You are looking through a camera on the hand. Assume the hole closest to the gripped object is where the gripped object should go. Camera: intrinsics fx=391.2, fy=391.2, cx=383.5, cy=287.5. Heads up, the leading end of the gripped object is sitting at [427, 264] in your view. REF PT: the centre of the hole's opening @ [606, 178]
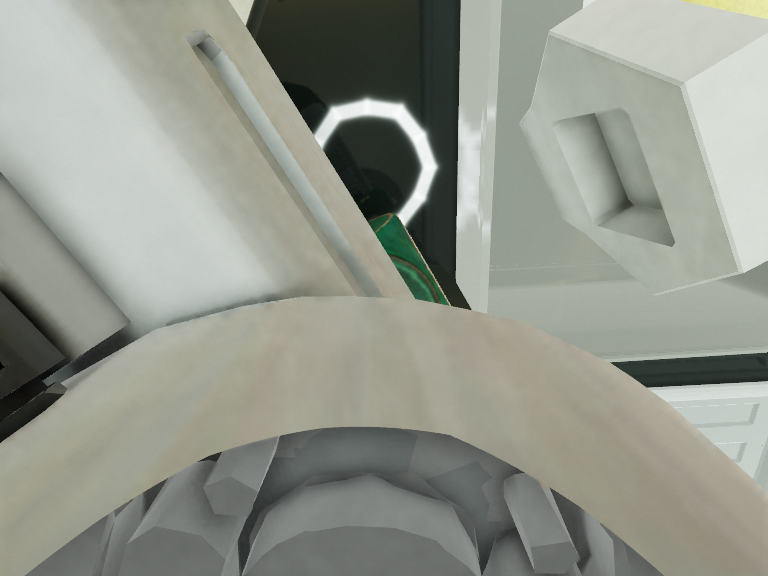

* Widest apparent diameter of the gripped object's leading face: 124 px
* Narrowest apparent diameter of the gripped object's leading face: 1 px
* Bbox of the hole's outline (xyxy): [549, 105, 678, 249]
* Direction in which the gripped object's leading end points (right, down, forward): [0.85, -0.50, -0.13]
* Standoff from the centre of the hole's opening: 77 mm
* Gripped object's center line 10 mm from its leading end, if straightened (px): [405, 277]
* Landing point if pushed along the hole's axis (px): [604, 160]

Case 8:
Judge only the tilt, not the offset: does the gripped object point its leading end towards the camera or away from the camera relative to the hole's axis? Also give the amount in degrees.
0 degrees

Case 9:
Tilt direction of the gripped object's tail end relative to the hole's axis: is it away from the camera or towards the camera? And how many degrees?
0 degrees

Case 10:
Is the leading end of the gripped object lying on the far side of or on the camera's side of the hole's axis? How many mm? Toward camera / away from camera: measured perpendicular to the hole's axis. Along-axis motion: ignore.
6 mm to the camera's side

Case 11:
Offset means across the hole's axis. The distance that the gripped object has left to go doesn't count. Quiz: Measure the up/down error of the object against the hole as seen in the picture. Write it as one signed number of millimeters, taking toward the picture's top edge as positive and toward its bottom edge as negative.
+6 mm

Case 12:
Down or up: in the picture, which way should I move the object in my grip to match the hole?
down
